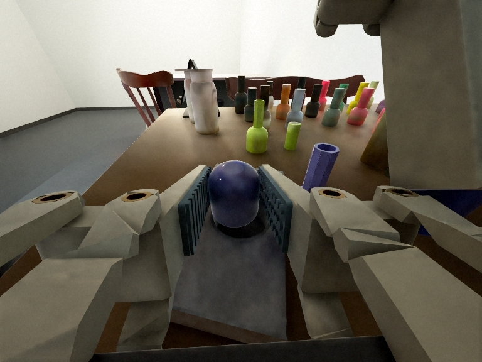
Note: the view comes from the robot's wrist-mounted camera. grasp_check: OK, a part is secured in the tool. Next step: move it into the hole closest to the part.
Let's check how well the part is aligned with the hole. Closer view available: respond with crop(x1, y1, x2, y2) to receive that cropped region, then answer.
crop(160, 170, 270, 280)
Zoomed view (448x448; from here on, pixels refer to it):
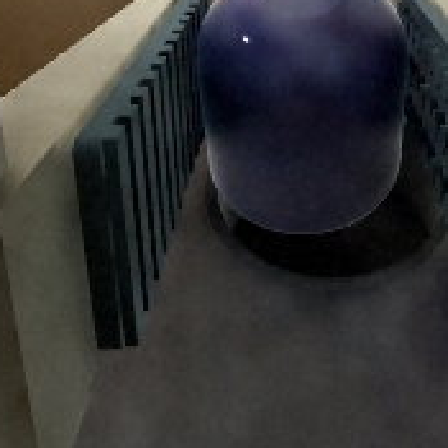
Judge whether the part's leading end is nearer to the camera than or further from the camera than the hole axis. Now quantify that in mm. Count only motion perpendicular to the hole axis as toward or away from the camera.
further, 3.3 mm
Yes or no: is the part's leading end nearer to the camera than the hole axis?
no
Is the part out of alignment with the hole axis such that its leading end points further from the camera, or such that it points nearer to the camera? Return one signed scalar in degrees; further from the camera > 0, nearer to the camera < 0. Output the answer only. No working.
4
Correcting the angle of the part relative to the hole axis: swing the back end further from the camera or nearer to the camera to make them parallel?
further
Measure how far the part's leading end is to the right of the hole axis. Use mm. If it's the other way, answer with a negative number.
-4.1
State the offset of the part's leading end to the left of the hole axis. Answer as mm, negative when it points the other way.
4.1
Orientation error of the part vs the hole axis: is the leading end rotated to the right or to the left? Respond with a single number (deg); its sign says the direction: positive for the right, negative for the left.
0
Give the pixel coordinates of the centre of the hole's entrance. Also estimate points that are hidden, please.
[331, 178]
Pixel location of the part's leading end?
[305, 158]
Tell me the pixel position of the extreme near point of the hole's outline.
[334, 277]
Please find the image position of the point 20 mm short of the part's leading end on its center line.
[303, 66]
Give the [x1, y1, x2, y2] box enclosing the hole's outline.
[218, 103, 445, 277]
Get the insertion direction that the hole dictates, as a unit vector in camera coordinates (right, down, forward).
[-0.01, 0.80, 0.59]
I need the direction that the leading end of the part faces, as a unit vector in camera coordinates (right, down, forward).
[-0.01, 0.76, 0.65]
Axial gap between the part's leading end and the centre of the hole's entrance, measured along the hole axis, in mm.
0.9 mm
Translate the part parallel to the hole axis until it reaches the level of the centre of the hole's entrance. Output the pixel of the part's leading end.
[305, 162]
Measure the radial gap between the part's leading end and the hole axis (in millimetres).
5.3 mm
